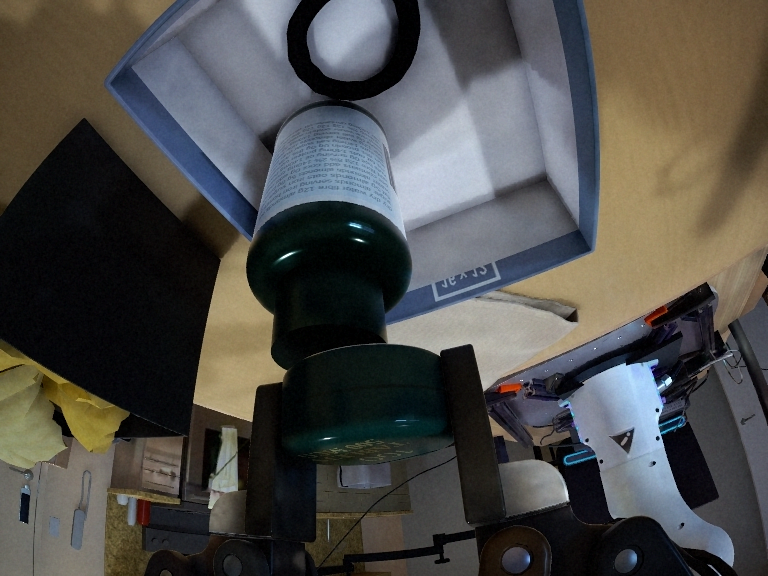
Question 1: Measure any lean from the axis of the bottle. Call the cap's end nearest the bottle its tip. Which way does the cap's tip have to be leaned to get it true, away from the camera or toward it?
Away
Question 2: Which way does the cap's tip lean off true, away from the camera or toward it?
Toward
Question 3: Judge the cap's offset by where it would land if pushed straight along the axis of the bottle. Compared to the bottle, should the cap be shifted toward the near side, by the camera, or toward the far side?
Toward the far side, 4.2 mm.
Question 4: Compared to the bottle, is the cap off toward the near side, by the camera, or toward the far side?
Toward the near side, 4.2 mm.
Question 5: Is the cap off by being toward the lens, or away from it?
Toward the lens, 4.2 mm.
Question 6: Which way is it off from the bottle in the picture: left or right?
Right
